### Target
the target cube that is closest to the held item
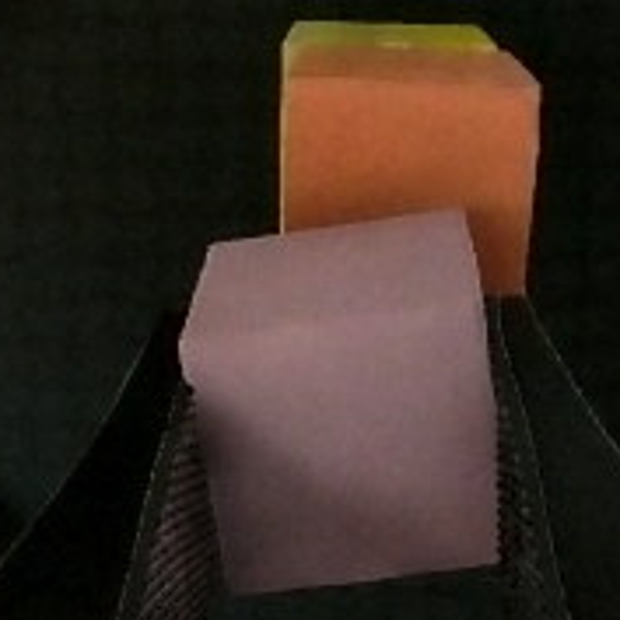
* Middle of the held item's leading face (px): (353,341)
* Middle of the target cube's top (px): (409,206)
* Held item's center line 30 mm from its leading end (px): (352,444)
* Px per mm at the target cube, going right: 7.4
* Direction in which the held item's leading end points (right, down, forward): [0.09, -0.23, 0.97]

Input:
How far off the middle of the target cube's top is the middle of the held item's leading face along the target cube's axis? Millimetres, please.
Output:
Hard to tell from nearly end-on: roughly 0 to 6 mm. A look from the side would help.
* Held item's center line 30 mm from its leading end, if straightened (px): (349,428)
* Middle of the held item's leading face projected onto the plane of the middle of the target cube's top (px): (353,332)

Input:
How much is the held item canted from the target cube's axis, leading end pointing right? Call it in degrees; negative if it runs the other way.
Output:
-0.6

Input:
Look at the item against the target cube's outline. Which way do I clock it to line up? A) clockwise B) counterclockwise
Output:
A

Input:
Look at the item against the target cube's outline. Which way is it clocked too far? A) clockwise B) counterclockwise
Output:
B

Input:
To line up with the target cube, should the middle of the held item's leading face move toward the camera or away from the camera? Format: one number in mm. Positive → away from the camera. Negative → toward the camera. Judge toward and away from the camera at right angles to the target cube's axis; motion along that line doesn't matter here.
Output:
-17.8

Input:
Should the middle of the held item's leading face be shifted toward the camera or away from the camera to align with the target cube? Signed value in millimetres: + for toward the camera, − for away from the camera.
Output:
17.8

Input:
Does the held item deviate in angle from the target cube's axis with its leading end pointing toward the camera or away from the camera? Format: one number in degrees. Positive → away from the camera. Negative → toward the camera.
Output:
-3.9

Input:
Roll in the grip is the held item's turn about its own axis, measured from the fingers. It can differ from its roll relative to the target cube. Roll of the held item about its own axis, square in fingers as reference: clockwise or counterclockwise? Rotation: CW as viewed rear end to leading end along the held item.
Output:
Counterclockwise

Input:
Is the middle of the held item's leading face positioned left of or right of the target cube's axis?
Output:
Left
